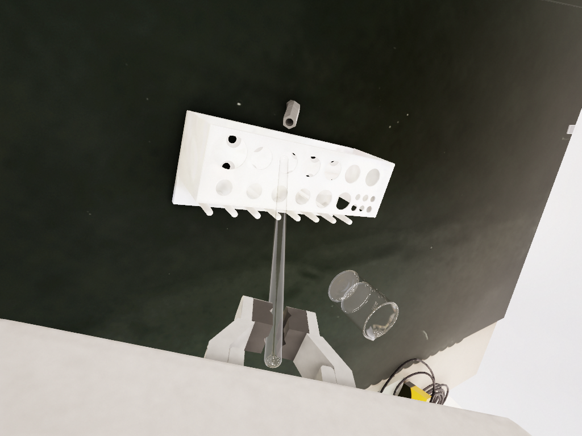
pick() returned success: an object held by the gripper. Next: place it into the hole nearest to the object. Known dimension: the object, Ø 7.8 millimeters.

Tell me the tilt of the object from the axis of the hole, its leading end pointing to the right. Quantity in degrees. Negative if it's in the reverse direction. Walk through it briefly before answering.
Leading end at (284, 157)
50 mm back along its center line: (282, 185)
If it were straight, that would be at (276, 186)
The difference has a component of 6.0 px to the right
At about 1.28 px/mm, that's 6.0 / 1.28 = 4.7 mm
Its tail end leans asin(4.7 / 50) = 5° that way, so its leading end points to the left
So: -5
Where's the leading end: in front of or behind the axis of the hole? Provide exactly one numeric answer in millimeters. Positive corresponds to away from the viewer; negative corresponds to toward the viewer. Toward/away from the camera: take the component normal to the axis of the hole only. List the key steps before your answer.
Leading end at (284, 157), hole at (289, 122)
Gap along the axis ≈ 70.5 mm
Pushed straight in, it lands at (292, 128)
Its miss has a component of 4.9 px away from the viewer
Scale that way ≈ 0.9 px/mm
Offset = 4.9 / 0.9 = 5.4 mm
So: 5.4
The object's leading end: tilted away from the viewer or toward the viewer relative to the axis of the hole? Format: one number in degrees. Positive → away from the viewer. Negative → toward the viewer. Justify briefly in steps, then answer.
Leading end at (284, 157)
50 mm back along its center line: (282, 185)
If it were straight, that would be at (276, 186)
The difference has a component of 2.3 px toward the viewer
At about 1.08 px/mm, that's 2.3 / 1.08 = 2.1 mm
Its tail end leans asin(2.1 / 50) = 2° that way, so its leading end points away from the viewer
So: 2
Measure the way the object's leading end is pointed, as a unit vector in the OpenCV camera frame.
[0.01, -0.58, 0.81]
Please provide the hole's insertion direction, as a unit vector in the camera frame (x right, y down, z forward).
[0.11, -0.59, 0.80]
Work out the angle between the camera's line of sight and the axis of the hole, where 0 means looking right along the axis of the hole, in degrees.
22°
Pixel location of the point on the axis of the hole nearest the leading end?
(280, 150)
